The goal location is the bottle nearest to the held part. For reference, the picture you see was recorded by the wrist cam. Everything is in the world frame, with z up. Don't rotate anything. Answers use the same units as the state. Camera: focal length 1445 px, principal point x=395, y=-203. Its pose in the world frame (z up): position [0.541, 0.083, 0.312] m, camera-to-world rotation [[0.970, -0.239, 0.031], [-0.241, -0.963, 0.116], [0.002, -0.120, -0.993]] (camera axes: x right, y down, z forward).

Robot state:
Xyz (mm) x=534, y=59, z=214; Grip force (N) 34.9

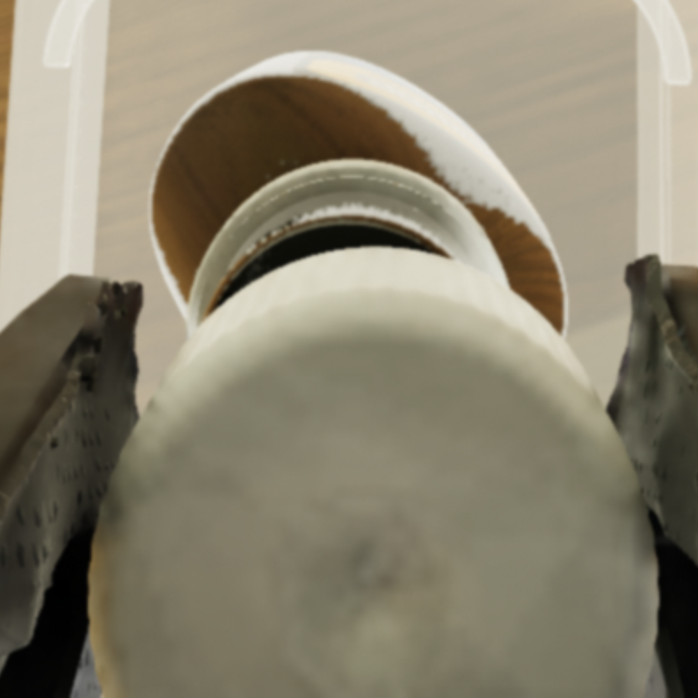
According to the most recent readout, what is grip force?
34.9 N
